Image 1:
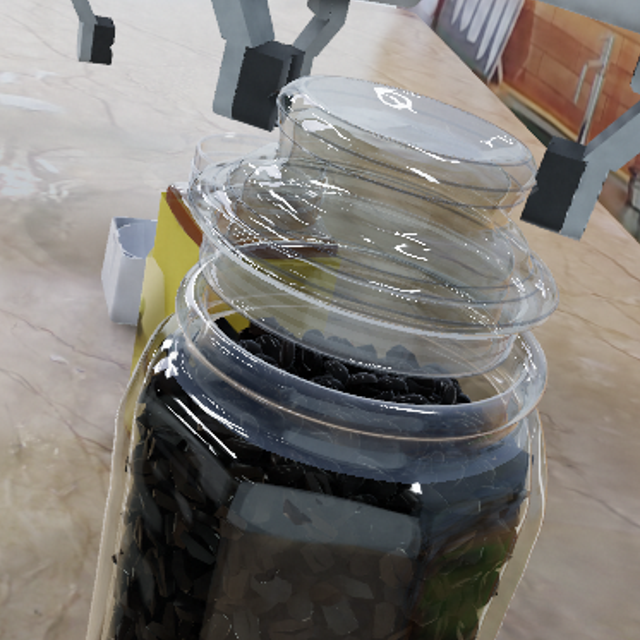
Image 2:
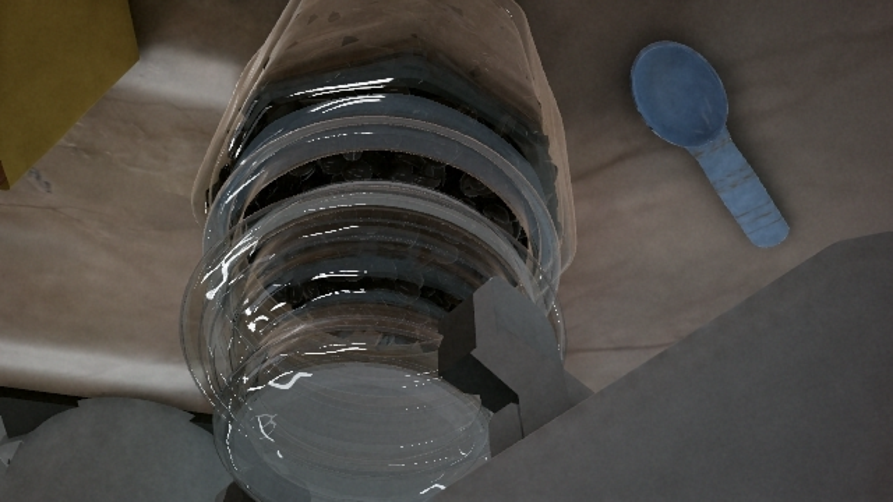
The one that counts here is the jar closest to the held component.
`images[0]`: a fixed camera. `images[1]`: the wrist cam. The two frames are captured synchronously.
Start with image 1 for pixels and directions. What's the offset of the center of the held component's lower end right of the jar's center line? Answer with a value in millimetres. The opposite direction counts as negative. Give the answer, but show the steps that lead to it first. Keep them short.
Leading end at (354, 300), jar at (366, 316)
Gap along the axis ≈ 4.3 mm
Pushed straight in, it lands at (350, 315)
Its miss has a component of 15.3 px left
Scale that way ≈ 3.95 px/mm
Offset = 15.3 / 3.95 = 3.9 mm
=> -3.9
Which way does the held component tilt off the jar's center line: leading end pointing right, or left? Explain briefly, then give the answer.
Leading end at (354, 300)
30 mm back along its center line: (391, 187)
If it were straight, that would be at (383, 187)
The difference has a component of 8.0 px right
At about 4.21 px/mm, that's 8.0 / 4.21 = 1.9 mm
Its tail end leans asin(1.9 / 30) = 4° that way, so its leading end points left
=> Left
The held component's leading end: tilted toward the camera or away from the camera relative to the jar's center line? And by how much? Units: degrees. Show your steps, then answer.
If it were straight, the held component would be seen about 67° from end-on
It's seen about 70° from end-on
Its tail end leans 70 - 67 = 3° away from the camera, so its leading end points toward the camera
=> Toward, 3 degrees
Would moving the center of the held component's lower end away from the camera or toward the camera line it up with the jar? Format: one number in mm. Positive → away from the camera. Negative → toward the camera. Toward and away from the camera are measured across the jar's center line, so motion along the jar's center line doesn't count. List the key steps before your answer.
Image 1: leading end at (354, 300), jar at (366, 316)
Image 2: leading end at (381, 311), jar at (383, 288)
Let g be the gap along the axis, d the offset away from image 1's camera, and s the offset to the right in image 1
s ≈ -3.9 mm
In image 1 it looks 3.0 mm out along the axis: 0.91 g + 0.41 d = 3.0
In image 2 it looks 0.0 mm across the axis (right is positive): -0.88 d + 0.47 s = 0.0
Solving: g = 4.2 mm, d = -2.1 mm
=> +2.1
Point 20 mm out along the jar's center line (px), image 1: (385, 243)
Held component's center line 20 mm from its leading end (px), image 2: (374, 364)
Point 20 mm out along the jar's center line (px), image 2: (378, 343)
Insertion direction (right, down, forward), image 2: [-0.01, -0.62, 0.78]
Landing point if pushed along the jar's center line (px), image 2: (382, 300)
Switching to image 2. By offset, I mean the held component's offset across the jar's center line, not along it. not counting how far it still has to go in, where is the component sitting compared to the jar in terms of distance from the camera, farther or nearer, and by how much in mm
farther, 4.4 mm
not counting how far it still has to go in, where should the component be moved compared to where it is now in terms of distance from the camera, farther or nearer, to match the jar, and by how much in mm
nearer, 4.4 mm
